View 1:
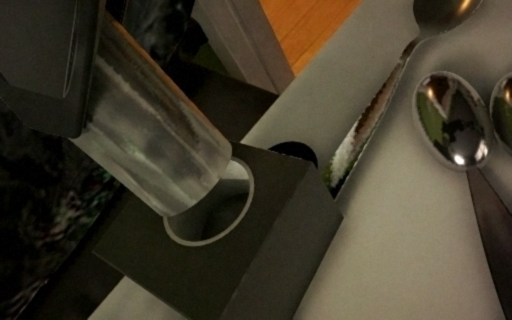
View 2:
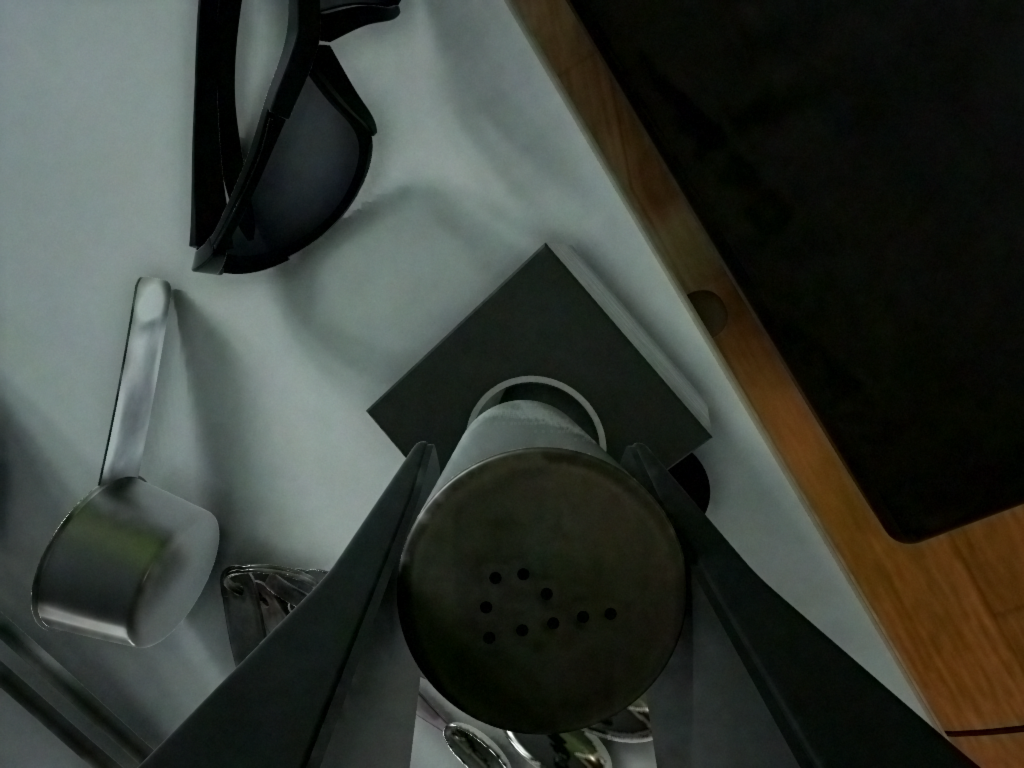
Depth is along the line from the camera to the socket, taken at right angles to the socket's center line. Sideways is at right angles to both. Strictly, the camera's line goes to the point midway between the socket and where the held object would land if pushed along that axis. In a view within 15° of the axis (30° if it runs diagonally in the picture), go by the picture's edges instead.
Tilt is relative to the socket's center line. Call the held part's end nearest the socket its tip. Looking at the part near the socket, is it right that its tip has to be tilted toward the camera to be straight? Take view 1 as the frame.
No
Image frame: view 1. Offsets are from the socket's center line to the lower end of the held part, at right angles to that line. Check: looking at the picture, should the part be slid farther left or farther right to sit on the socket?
Farther left
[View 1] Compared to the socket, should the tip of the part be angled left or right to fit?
Left.
